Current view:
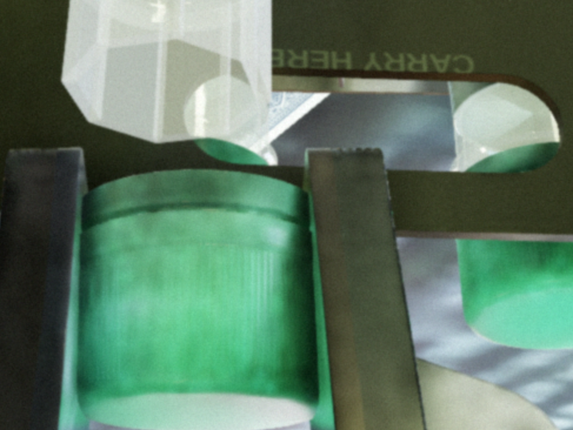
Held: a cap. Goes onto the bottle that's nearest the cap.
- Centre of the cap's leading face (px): [197, 213]
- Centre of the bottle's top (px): [167, 91]
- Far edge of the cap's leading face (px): [193, 249]
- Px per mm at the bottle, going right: 10.0
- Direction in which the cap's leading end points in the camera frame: [0.01, -0.93, 0.37]
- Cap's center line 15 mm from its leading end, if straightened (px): [192, 350]
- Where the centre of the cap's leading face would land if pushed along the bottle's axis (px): [199, 140]
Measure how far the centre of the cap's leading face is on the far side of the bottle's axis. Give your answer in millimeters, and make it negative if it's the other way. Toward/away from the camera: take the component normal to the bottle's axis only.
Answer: 9
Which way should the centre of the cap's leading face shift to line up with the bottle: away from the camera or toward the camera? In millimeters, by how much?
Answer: 9 mm toward
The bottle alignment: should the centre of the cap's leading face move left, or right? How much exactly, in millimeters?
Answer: 4 mm left
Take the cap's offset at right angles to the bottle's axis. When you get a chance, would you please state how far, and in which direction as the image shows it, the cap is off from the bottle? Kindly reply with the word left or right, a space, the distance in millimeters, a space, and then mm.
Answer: right 4 mm
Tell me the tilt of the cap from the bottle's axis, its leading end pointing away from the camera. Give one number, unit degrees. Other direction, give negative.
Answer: -7
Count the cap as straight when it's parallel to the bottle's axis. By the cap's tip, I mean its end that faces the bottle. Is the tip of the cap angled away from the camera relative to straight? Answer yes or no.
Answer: no
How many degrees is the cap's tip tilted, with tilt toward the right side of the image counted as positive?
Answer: -2°
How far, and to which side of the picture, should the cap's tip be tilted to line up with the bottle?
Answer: 2° to the right
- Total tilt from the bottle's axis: 8°
